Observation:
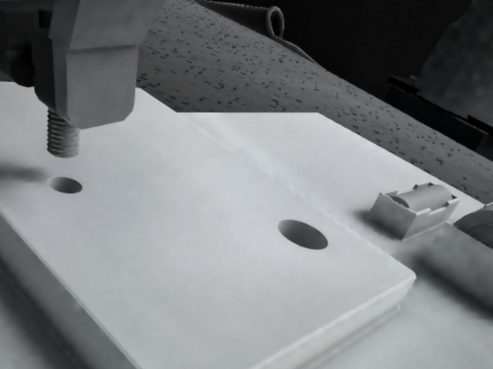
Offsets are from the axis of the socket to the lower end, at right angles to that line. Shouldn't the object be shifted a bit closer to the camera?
Yes
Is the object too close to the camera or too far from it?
Too far
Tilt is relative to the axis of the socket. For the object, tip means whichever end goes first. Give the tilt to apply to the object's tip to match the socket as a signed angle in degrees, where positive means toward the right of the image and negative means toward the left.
-6.2°
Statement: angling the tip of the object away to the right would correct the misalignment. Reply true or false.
false
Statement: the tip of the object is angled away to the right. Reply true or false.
true
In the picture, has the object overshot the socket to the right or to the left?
It has overshot to the left.
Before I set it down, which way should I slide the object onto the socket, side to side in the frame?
Right
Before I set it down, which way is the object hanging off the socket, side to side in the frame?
Left
